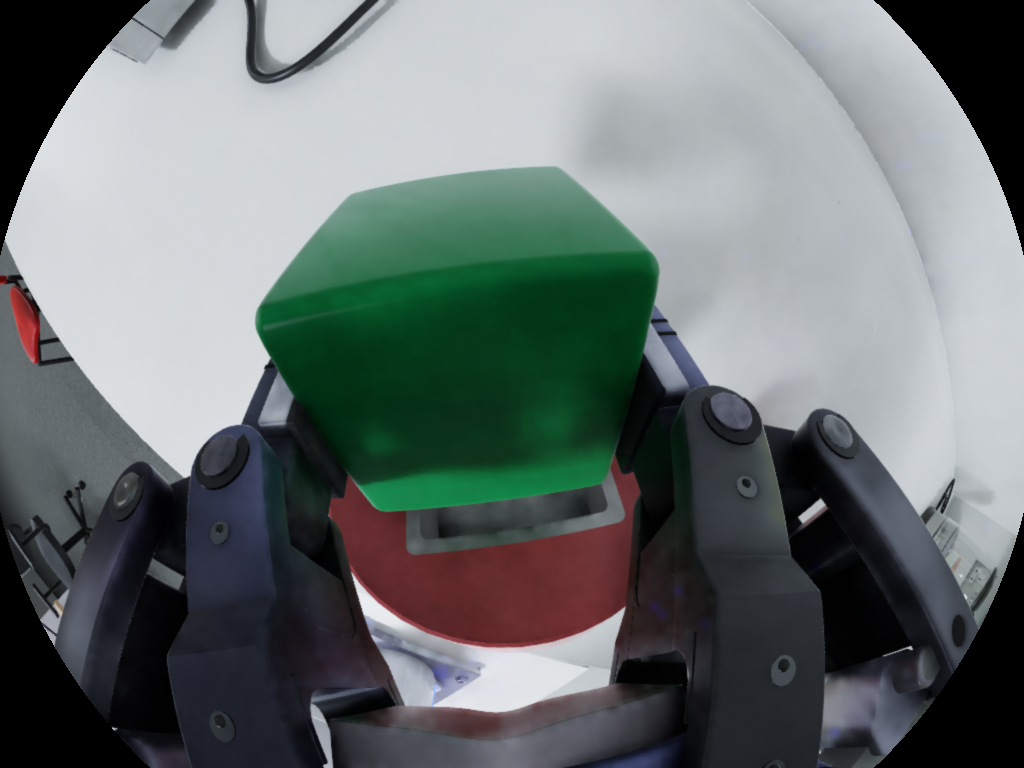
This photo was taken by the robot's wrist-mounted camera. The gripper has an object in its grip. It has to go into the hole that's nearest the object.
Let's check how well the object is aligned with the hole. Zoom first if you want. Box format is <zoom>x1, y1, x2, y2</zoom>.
<zoom>220, 60, 840, 680</zoom>
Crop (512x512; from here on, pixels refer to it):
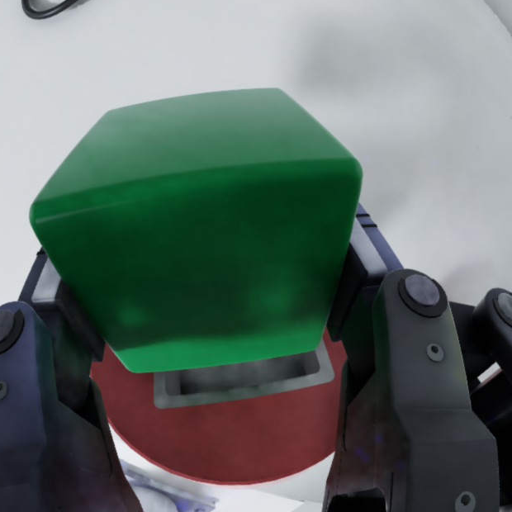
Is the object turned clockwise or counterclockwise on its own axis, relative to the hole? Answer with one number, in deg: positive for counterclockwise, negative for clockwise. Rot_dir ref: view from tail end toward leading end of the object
-1
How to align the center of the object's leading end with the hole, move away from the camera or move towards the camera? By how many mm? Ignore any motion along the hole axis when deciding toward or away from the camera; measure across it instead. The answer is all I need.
3 mm away
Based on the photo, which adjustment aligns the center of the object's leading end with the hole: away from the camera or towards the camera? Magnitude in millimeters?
3 mm away
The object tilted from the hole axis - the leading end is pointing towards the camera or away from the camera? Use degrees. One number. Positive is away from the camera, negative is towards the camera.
0
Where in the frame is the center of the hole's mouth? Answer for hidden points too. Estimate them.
(233, 320)
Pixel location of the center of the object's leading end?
(216, 290)
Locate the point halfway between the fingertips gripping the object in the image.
(204, 202)
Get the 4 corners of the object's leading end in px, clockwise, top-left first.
(144, 246), (279, 228), (320, 352), (129, 375)
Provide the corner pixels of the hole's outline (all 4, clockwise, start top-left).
(166, 278), (285, 261), (322, 372), (165, 396)
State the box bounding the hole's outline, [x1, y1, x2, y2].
[165, 261, 322, 396]
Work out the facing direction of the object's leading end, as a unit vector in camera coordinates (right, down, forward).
[0.05, 0.70, 0.71]
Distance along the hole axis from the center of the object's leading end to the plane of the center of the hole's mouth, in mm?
21 mm
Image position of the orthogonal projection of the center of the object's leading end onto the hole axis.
(228, 280)
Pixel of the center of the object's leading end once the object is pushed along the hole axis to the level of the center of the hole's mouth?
(223, 329)
